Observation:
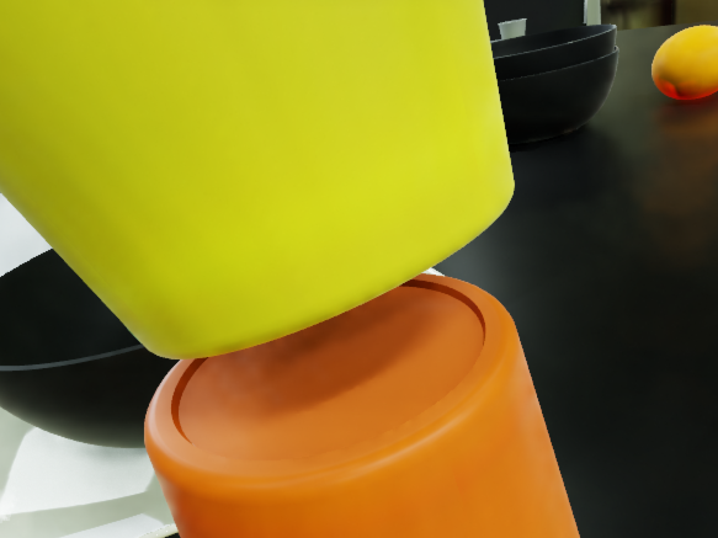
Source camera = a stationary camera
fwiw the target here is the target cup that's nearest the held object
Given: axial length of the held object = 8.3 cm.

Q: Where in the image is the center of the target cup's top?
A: (330, 349)

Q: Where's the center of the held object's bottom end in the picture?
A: (337, 262)

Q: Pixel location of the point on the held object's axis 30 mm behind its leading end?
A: (230, 41)

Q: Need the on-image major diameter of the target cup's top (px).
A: 389 px

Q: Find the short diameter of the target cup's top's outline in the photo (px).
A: 188 px

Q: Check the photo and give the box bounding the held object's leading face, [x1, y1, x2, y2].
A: [154, 186, 516, 366]

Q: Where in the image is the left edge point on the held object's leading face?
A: (158, 343)

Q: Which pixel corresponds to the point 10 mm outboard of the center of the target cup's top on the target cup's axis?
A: (310, 289)

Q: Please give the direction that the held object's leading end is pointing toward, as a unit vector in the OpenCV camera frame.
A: [0.36, 0.84, 0.41]

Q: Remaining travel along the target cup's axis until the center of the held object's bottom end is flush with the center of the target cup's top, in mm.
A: 11 mm

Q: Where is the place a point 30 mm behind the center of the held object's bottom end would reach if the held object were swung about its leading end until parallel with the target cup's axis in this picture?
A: (265, 26)

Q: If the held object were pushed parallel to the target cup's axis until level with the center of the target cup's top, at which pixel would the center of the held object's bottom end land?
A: (357, 327)

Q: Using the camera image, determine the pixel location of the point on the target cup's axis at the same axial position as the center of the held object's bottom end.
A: (308, 282)

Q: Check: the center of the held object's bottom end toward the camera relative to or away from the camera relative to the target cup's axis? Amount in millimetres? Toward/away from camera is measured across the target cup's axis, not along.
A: Away, 4 mm

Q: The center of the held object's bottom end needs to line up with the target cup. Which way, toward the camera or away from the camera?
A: Toward

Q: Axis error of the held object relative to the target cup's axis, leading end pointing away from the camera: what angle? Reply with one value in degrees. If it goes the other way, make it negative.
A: -9.4

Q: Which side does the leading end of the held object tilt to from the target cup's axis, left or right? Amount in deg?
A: Right, 8.6°

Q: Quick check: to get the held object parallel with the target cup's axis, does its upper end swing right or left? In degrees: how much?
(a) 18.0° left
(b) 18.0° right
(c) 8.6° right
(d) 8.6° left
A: c
